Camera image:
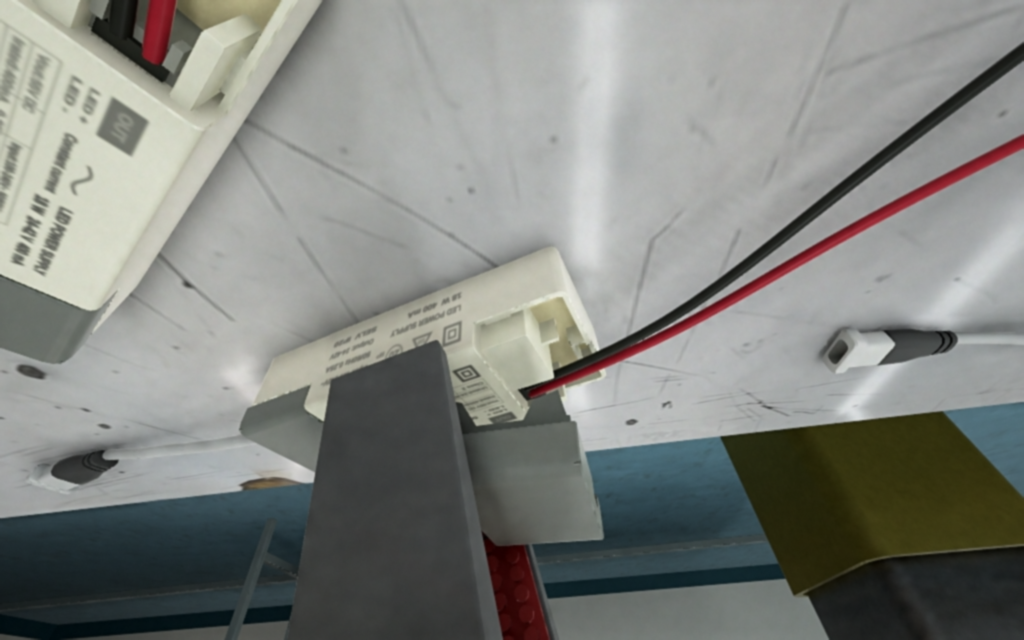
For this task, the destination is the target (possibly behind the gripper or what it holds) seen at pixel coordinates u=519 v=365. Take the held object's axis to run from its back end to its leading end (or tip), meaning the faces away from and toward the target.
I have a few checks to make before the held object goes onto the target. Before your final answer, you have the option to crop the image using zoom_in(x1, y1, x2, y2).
zoom_in(410, 270, 670, 530)
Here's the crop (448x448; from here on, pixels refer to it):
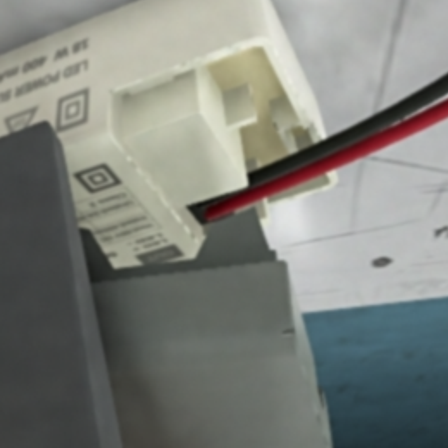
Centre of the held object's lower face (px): (197, 288)
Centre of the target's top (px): (188, 164)
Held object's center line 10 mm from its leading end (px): (198, 364)
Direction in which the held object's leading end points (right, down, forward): [0.01, -0.71, 0.70]
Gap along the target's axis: 20.4 mm
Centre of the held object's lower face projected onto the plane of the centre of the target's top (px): (186, 166)
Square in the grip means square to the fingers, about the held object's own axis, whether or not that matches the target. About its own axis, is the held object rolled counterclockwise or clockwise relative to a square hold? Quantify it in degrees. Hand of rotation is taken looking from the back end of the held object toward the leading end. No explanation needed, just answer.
0°
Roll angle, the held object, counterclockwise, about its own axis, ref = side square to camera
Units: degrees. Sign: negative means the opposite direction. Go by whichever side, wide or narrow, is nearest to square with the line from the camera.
13
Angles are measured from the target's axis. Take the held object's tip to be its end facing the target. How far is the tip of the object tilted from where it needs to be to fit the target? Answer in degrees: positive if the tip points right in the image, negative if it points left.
+4°
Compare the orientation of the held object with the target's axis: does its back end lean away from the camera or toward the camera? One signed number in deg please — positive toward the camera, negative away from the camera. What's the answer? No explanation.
0
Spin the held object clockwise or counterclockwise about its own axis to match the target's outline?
Counterclockwise
